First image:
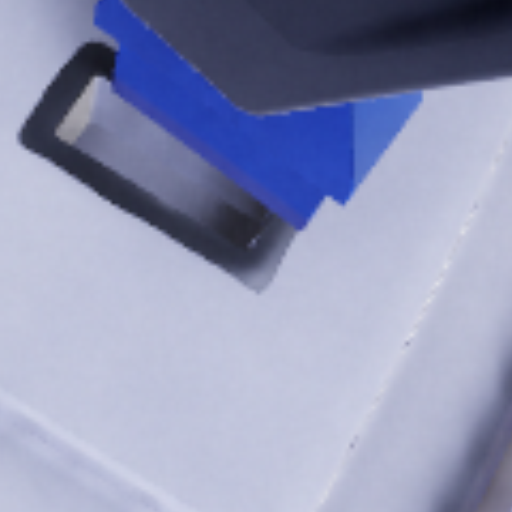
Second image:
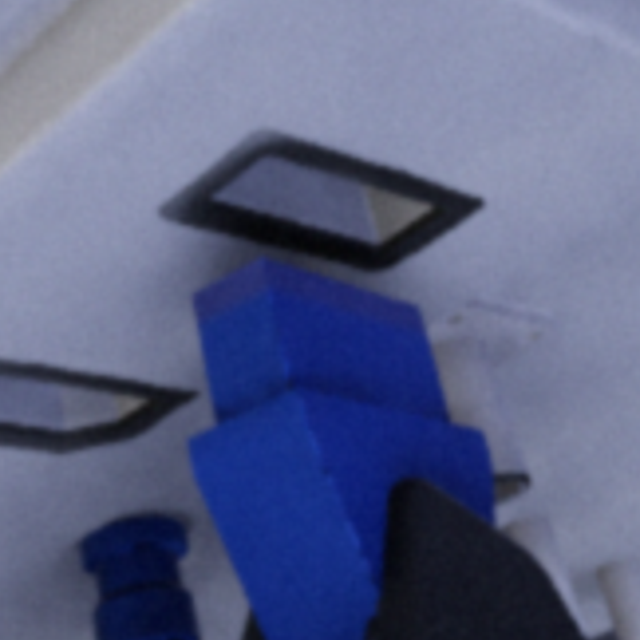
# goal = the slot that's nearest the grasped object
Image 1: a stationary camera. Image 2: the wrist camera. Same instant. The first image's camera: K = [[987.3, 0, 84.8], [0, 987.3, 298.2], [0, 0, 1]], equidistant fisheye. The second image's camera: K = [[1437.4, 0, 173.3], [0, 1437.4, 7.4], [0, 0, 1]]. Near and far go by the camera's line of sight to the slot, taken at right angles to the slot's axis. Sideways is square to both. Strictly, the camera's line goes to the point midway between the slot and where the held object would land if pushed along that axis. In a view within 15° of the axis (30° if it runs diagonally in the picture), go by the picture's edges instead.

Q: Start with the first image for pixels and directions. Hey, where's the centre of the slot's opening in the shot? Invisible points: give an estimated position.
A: (171, 158)
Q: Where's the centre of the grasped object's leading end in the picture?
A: (229, 131)
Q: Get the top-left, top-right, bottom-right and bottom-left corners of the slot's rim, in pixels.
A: (98, 67), (290, 185), (248, 255), (50, 133)
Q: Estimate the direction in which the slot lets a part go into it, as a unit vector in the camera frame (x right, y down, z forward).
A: [-0.06, 0.25, 0.97]
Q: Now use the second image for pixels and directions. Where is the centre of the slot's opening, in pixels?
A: (328, 208)
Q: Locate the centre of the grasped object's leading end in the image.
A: (310, 301)
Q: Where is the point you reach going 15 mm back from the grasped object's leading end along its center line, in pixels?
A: (361, 516)
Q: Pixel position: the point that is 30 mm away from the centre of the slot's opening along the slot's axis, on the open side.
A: (441, 626)
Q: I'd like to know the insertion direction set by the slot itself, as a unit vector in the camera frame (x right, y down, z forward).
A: [-0.17, -0.78, 0.60]
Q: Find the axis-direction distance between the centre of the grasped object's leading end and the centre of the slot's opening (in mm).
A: 7.7 mm
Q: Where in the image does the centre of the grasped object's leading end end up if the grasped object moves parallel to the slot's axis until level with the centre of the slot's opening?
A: (286, 206)
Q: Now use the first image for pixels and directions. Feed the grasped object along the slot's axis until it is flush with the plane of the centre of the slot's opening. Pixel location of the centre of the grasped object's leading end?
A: (211, 168)
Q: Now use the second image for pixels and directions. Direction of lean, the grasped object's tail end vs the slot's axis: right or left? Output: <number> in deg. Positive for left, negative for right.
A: 1
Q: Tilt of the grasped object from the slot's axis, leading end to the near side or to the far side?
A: near side
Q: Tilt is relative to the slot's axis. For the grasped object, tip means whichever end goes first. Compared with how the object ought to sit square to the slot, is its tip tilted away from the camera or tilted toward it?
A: Toward it
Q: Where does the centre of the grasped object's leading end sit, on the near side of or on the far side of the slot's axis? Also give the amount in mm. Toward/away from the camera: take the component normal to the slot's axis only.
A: near side, 1.8 mm
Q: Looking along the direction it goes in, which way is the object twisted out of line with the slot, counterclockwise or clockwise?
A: It's twisted 7° clockwise out of line.
